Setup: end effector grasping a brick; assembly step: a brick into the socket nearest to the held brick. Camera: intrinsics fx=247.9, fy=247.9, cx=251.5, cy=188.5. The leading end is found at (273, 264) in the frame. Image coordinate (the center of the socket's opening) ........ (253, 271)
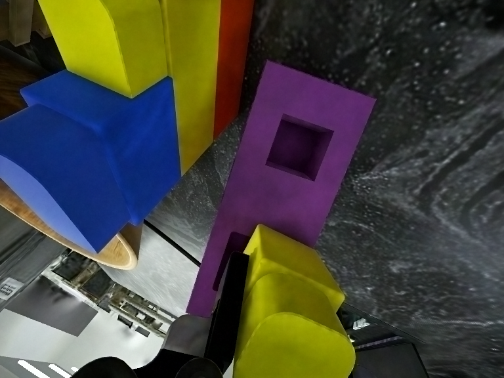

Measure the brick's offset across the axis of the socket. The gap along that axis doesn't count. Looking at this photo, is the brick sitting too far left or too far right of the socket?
It's sitting too far right.
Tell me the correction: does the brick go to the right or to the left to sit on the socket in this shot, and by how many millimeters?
To the left, 10 millimeters
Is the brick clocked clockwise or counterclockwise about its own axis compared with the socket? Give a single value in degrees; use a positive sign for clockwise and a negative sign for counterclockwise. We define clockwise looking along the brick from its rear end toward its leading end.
8
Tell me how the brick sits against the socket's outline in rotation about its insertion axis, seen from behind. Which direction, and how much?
Clockwise, 8 degrees
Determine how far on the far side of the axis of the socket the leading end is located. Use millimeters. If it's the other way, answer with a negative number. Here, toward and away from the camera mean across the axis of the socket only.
-6
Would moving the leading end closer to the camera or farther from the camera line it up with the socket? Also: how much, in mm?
farther, 6 mm
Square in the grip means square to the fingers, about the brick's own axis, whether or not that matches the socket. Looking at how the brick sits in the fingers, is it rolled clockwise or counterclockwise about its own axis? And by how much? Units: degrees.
clockwise, 6 degrees
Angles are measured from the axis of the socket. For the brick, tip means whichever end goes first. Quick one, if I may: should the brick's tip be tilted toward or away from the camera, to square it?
Toward
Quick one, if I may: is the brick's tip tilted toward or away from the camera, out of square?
Away
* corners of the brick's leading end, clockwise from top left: (258, 222), (316, 250), (286, 304), (229, 278)
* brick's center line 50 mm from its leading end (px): (289, 344)
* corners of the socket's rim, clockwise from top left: (231, 230), (297, 252), (273, 309), (211, 289)
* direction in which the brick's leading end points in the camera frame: [-0.01, -0.16, 0.99]
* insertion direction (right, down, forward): [0.03, -0.20, 0.98]
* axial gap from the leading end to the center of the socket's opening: 5 mm
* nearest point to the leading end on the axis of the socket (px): (253, 276)
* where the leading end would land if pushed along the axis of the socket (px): (272, 259)
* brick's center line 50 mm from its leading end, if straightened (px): (282, 351)
